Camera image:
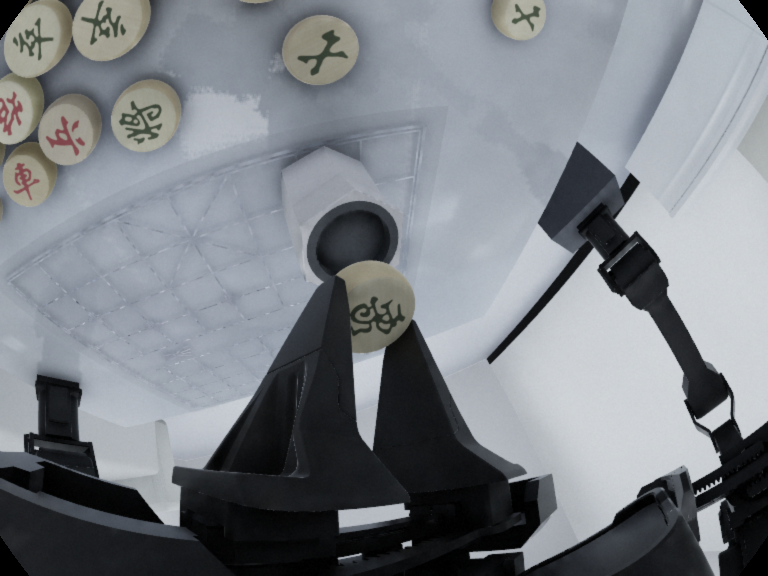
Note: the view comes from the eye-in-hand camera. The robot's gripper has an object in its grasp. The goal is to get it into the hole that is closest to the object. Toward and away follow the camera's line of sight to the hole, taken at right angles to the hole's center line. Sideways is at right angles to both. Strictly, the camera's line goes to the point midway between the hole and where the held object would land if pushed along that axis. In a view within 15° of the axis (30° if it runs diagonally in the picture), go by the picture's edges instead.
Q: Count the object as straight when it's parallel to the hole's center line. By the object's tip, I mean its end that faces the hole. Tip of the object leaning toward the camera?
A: No
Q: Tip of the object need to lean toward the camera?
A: Yes
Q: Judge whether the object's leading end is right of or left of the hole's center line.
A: left
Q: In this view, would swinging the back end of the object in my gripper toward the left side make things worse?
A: No
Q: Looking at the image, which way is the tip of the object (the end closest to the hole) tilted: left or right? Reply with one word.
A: left
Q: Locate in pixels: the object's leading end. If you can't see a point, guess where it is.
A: (361, 299)
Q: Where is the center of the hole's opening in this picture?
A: (354, 246)
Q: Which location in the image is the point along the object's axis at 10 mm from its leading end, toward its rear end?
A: (371, 313)
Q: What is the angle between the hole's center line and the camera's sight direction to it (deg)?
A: 33 degrees
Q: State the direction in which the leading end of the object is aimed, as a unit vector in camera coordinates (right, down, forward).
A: [-0.43, -0.49, 0.76]
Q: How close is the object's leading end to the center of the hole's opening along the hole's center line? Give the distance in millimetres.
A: 36.1 mm
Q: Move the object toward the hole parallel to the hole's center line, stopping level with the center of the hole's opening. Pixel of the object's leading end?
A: (336, 256)
